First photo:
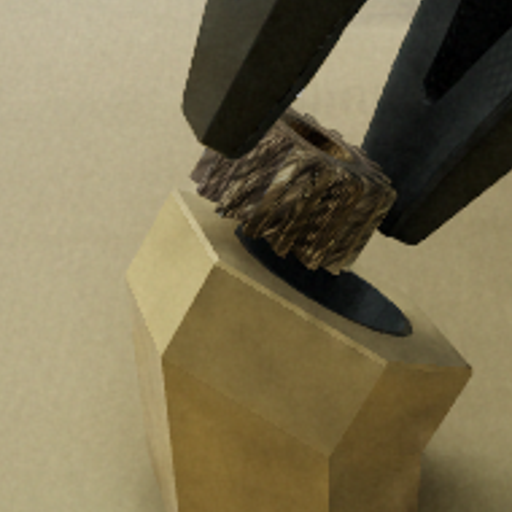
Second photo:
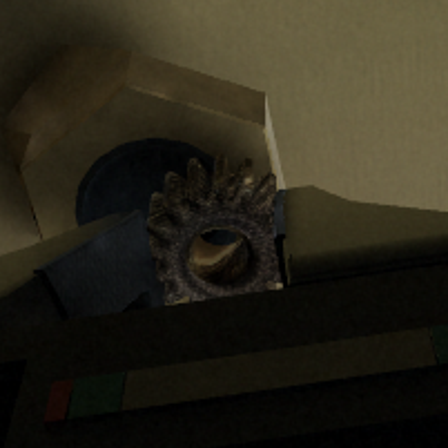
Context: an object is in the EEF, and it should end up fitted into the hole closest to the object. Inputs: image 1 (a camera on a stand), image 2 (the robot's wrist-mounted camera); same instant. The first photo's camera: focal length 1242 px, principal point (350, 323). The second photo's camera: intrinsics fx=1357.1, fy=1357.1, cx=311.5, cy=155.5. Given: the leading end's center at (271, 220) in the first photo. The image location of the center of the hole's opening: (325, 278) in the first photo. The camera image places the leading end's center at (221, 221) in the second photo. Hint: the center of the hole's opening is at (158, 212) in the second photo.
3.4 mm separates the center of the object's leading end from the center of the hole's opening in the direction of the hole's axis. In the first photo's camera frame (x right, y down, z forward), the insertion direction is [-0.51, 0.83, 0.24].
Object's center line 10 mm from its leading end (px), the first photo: (317, 145)
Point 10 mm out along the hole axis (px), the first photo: (368, 206)
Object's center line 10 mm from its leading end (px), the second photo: (219, 252)
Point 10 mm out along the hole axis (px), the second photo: (154, 247)
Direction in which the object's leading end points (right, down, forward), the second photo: [-0.04, -0.38, 0.92]
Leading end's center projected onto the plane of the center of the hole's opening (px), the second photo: (221, 209)
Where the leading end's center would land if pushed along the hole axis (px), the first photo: (257, 245)
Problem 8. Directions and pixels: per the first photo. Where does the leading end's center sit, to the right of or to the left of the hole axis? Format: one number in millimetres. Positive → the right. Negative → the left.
-9
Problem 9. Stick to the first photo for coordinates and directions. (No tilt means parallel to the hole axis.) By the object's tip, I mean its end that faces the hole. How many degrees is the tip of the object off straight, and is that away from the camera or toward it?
3.8°, away from the camera
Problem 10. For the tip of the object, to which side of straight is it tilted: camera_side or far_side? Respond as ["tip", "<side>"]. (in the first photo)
["tip", "far_side"]
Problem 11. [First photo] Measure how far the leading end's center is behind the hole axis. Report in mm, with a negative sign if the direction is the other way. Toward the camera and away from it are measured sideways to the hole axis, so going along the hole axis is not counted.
-3
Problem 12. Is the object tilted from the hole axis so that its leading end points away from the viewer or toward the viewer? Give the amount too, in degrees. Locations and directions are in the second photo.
Away, 4.0°
